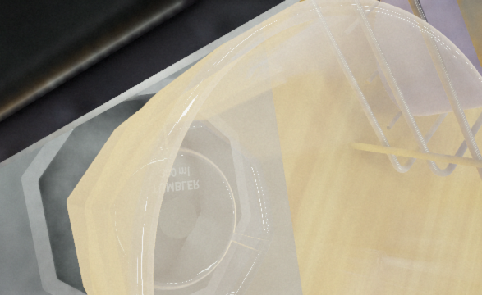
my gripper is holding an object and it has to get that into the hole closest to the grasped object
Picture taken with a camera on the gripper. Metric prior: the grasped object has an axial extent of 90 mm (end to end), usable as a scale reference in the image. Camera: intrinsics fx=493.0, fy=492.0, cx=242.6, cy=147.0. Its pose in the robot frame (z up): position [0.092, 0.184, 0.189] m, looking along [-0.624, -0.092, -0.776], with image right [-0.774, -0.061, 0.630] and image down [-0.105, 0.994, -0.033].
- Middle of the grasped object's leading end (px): x=173, y=217
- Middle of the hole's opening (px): x=154, y=200
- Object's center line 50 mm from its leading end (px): x=255, y=230
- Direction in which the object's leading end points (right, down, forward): [-0.50, 0.06, 0.86]
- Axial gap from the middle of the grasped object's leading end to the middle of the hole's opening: 0.0074 m
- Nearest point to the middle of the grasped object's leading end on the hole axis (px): x=166, y=201
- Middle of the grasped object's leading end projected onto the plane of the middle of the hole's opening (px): x=161, y=215
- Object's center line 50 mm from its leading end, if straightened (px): x=281, y=233

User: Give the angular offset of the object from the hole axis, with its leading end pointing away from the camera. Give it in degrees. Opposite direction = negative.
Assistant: 9

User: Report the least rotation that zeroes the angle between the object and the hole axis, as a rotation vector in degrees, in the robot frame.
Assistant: [-1, -9, 0]

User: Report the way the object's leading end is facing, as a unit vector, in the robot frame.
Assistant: [-0.16, 0.01, -0.99]

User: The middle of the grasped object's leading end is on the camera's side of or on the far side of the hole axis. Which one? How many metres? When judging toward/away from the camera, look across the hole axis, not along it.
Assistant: Far side, 0.0036 m

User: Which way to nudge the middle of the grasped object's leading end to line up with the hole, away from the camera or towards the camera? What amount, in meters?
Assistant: Towards, 0.0036 m

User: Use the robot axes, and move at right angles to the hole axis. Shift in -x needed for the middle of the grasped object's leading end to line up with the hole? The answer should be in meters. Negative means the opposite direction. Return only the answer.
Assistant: -0.0032

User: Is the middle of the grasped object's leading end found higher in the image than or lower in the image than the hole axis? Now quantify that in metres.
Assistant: Lower, 0.0046 m

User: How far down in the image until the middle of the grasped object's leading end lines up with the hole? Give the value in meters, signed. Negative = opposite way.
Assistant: -0.0046

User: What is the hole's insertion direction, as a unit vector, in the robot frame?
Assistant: [0.00, 0.00, -1.00]
